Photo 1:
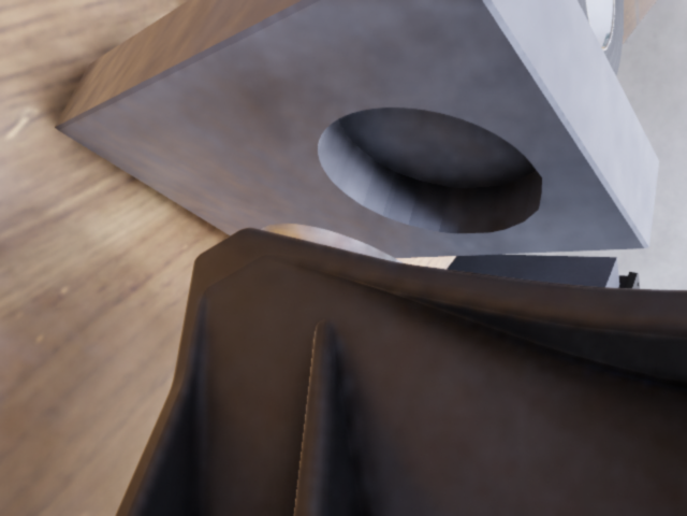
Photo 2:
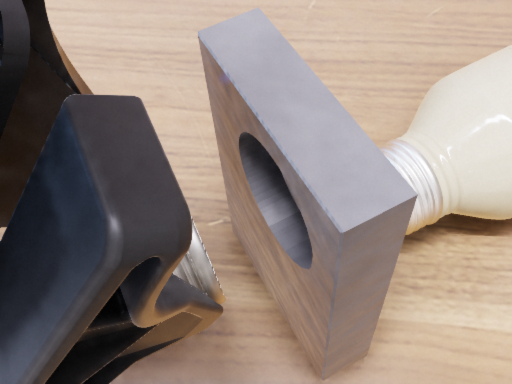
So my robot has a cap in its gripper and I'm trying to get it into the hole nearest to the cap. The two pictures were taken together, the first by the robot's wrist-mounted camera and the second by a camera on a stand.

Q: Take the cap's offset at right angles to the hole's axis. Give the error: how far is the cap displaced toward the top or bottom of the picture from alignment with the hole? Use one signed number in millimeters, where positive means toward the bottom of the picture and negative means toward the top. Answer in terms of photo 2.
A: +1 mm
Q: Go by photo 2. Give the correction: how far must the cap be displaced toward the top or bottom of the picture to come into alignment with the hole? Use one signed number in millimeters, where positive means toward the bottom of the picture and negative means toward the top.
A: -1 mm
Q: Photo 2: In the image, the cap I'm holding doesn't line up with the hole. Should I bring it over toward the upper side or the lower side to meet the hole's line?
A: upper
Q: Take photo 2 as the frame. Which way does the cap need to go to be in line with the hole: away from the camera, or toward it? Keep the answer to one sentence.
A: It needs to go toward the camera.
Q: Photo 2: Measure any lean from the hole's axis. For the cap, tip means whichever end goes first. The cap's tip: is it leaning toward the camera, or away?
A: toward
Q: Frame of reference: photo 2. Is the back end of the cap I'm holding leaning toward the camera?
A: No.
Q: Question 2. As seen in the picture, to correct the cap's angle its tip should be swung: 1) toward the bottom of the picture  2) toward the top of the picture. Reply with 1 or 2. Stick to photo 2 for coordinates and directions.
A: 2
